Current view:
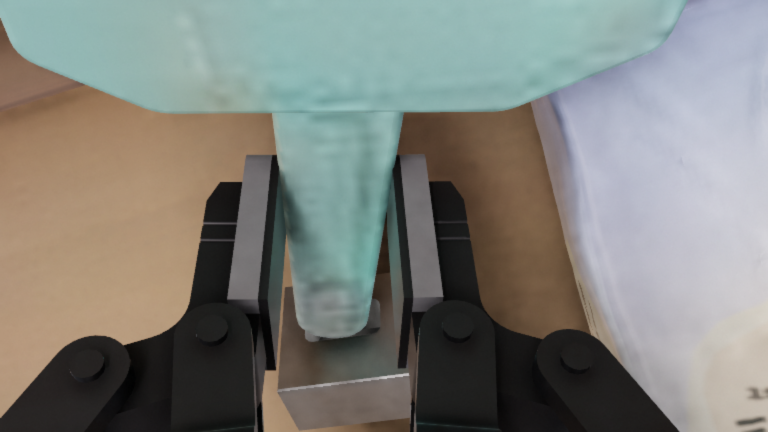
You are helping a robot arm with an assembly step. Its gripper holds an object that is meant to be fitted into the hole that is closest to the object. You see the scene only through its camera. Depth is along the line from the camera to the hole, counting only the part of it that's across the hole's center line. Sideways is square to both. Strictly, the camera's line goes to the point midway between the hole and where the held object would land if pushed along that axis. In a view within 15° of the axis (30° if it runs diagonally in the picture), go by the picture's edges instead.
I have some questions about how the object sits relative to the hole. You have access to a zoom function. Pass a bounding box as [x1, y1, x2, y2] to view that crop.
[190, 120, 480, 410]
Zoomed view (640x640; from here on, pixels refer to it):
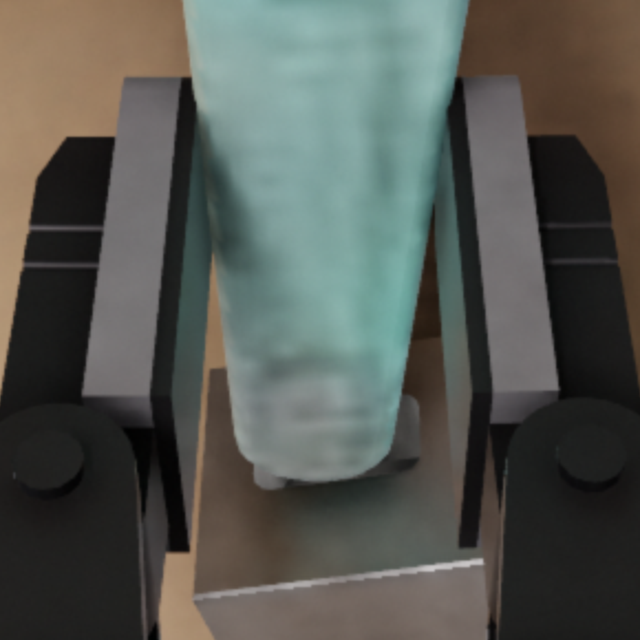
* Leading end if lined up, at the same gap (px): (330, 424)
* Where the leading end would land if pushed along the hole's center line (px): (322, 467)
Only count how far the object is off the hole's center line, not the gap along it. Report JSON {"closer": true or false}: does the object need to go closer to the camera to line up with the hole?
{"closer": false}
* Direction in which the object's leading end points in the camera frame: [-0.06, 0.62, 0.78]
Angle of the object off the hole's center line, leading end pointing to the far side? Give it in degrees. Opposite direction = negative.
9
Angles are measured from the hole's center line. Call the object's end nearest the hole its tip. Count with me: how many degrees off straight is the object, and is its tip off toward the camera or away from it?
9 degrees, away from the camera.
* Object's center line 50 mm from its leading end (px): (321, 177)
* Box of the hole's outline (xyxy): [252, 391, 421, 491]
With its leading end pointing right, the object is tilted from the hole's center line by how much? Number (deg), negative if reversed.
-12
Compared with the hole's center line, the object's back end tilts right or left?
Right
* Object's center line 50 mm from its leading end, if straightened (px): (193, 158)
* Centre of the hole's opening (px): (336, 441)
